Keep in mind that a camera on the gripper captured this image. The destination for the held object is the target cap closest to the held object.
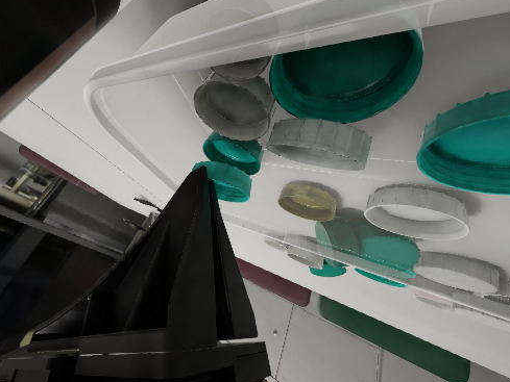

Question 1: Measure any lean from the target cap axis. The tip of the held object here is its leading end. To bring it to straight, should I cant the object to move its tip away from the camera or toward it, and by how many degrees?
Tip away from the camera, 2°

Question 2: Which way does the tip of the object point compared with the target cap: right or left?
Left
